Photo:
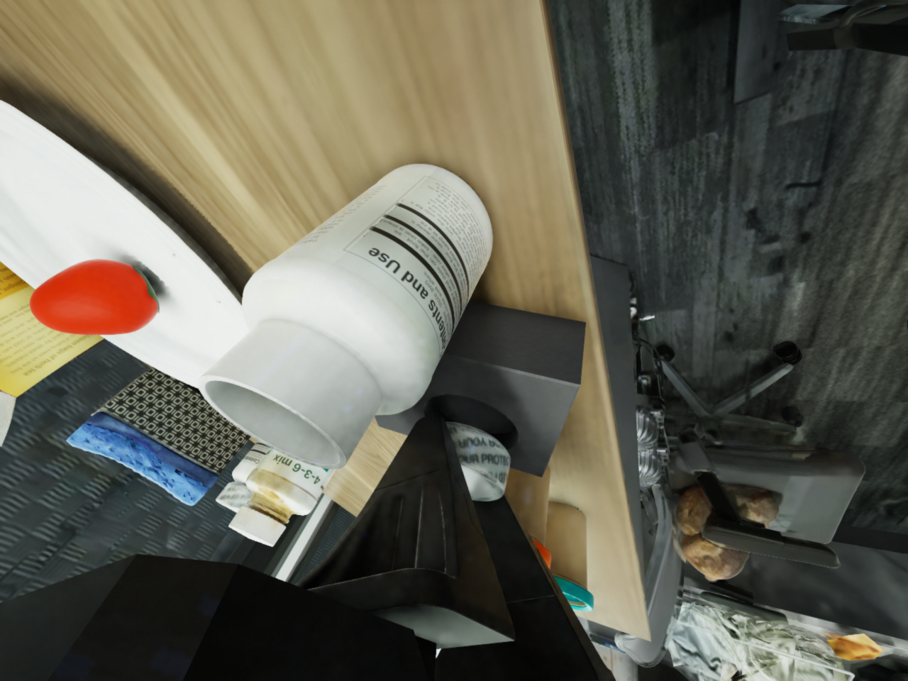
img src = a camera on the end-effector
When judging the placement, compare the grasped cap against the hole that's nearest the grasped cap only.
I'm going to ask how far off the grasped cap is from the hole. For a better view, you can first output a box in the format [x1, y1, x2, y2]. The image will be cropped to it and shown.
[380, 310, 580, 510]
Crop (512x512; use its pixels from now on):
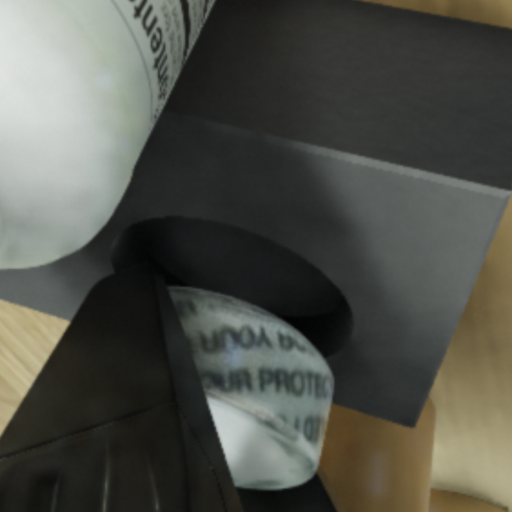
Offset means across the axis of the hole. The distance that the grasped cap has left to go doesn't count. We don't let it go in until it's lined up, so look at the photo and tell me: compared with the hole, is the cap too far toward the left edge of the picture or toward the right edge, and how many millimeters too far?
Toward the right edge, 1.2 mm
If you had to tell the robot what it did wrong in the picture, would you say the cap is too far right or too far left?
I'd say it's too far right.
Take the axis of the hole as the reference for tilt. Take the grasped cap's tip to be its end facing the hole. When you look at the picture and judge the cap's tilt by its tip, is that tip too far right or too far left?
The tip is too far left.
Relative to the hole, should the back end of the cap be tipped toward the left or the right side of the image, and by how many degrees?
Toward the left side, 2 degrees
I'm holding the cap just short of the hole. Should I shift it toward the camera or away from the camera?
I should shift it toward the camera.
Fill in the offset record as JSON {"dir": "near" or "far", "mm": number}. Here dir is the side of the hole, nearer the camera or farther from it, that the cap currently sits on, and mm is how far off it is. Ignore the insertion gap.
{"dir": "far", "mm": 2.5}
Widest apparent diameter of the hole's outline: 256 px
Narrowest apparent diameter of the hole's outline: 121 px
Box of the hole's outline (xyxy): [111, 217, 352, 362]
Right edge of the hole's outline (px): (349,340)
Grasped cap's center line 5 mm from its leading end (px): (210,371)
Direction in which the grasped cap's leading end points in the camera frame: [0.29, -0.70, 0.65]
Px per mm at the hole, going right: 5.9
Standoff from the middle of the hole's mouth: 7.6 mm
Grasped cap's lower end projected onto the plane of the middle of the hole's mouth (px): (231,304)
